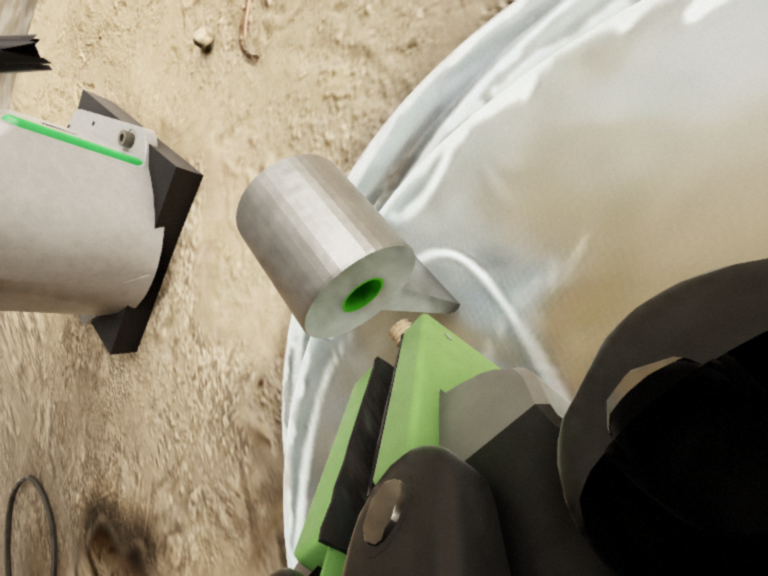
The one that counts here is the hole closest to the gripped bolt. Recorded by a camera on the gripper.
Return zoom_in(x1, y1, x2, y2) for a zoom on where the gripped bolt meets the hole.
zoom_in(330, 270, 440, 380)
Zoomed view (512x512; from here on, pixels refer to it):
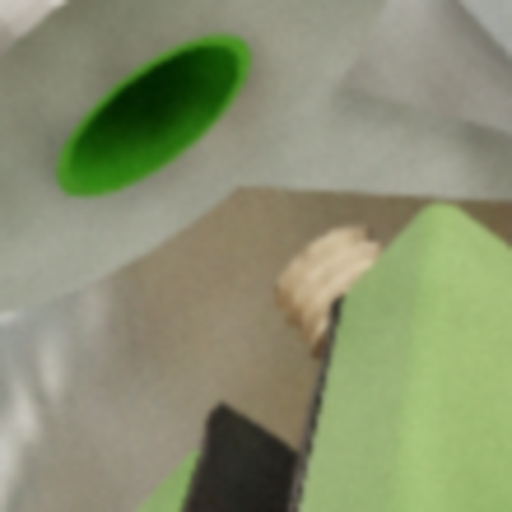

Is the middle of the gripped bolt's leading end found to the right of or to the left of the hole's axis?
Right

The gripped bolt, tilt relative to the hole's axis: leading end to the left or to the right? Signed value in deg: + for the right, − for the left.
1

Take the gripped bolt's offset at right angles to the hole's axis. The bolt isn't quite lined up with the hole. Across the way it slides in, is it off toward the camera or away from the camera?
away

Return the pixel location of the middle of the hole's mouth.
x=155, y=118

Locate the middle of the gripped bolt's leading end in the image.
x=318, y=260

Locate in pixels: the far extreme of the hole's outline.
x=180, y=148

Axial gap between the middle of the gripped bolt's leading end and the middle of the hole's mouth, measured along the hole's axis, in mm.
5.4 mm

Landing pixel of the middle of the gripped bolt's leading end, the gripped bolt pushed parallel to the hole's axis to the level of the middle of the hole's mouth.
x=252, y=178
